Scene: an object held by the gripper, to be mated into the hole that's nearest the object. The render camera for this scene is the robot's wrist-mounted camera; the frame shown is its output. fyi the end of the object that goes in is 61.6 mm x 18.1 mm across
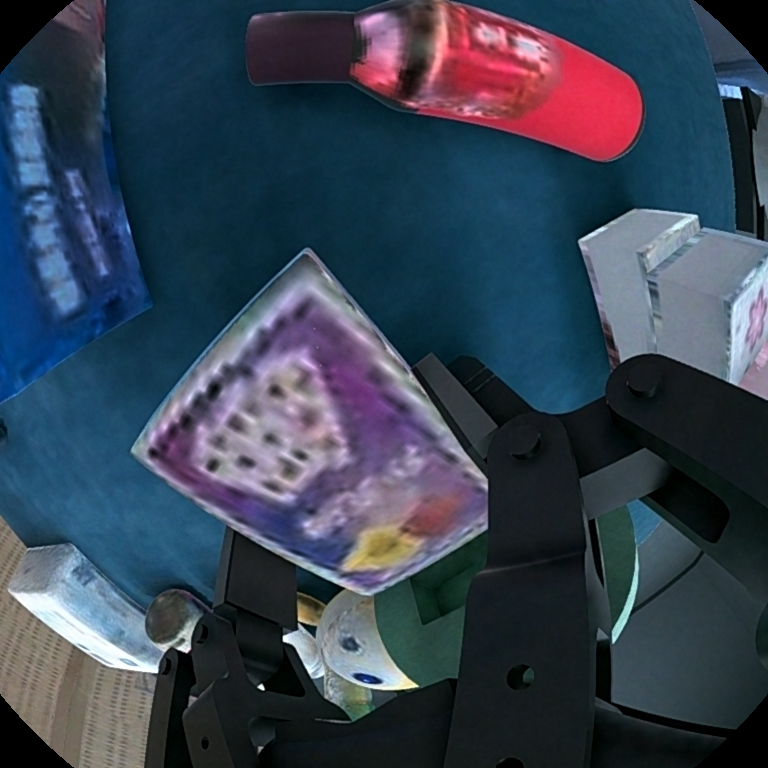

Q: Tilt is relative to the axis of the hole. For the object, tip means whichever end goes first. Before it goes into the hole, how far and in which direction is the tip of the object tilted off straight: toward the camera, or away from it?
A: 2° away from the camera
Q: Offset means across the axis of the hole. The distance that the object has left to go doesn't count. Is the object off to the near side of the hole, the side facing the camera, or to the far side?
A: far
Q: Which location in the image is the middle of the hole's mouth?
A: (487, 560)
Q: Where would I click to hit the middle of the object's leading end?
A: (433, 540)
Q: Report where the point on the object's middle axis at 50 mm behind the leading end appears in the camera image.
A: (336, 466)
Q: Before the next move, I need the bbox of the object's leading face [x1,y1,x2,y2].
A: [363, 473, 518, 599]
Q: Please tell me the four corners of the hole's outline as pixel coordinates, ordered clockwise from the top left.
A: (409, 578), (545, 488), (578, 531), (422, 626)
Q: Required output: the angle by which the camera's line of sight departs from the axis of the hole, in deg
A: 31 degrees
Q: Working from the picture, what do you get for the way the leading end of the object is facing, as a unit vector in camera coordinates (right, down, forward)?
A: [0.60, 0.66, 0.46]
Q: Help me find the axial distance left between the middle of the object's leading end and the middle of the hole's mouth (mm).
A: 20.7 mm
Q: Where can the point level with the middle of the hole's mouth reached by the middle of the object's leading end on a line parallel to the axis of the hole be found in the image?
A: (461, 558)
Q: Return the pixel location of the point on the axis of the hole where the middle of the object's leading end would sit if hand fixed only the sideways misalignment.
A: (462, 542)
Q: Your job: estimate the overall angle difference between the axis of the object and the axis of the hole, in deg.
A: 2 degrees
